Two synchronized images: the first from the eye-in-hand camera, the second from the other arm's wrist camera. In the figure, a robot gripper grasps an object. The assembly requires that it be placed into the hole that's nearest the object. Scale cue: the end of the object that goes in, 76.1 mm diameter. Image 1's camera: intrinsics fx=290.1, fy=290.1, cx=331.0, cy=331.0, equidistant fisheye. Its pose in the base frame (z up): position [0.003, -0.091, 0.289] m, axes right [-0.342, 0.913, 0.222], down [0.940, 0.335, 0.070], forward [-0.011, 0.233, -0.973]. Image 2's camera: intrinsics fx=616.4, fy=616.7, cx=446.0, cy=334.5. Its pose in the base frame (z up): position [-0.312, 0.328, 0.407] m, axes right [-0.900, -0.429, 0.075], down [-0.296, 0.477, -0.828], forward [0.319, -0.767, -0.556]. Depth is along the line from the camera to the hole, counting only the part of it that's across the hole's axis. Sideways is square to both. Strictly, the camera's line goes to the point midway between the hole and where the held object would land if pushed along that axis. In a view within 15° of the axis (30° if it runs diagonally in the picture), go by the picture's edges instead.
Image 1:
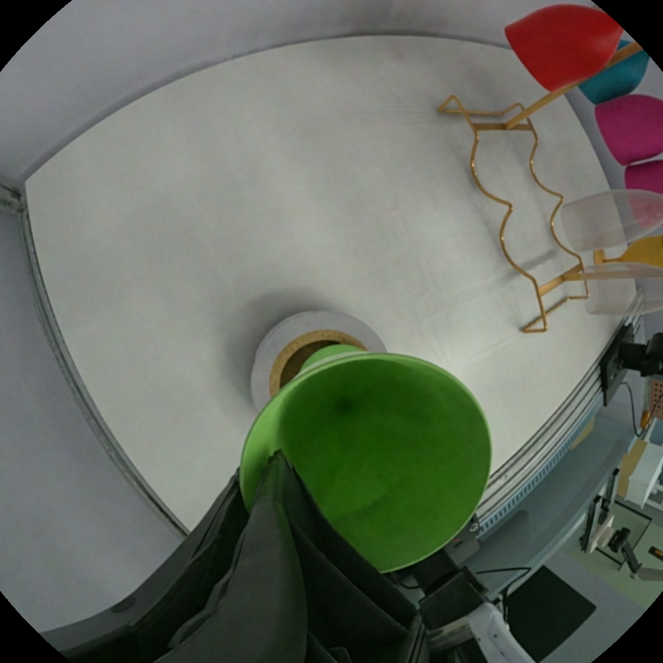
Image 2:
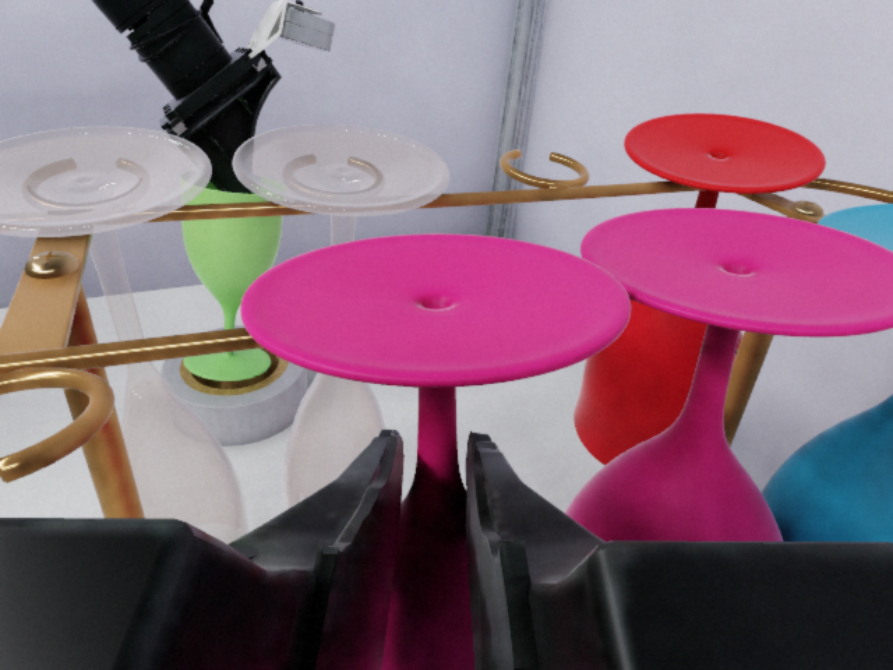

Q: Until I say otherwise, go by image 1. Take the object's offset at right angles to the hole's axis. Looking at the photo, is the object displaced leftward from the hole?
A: No
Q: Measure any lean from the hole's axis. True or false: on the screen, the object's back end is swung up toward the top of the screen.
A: True
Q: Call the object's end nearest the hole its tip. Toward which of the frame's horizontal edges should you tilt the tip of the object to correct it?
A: Toward the top edge
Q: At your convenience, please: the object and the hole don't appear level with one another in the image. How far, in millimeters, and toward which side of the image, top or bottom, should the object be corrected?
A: Toward the top, 1.4 mm
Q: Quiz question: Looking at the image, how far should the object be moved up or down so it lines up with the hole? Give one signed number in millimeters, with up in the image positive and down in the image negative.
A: +1.4 mm
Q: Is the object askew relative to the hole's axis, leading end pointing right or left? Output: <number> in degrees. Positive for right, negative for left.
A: 11
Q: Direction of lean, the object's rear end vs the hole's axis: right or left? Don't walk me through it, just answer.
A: left
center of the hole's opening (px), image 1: (325, 385)
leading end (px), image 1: (340, 388)
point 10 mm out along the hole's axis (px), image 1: (327, 388)
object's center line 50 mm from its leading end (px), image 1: (345, 401)
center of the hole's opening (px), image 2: (235, 362)
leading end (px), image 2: (228, 361)
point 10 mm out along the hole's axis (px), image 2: (234, 353)
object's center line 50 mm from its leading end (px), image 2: (230, 311)
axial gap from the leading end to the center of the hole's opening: 9.1 mm
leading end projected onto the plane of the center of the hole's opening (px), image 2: (229, 369)
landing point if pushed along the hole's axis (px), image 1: (338, 386)
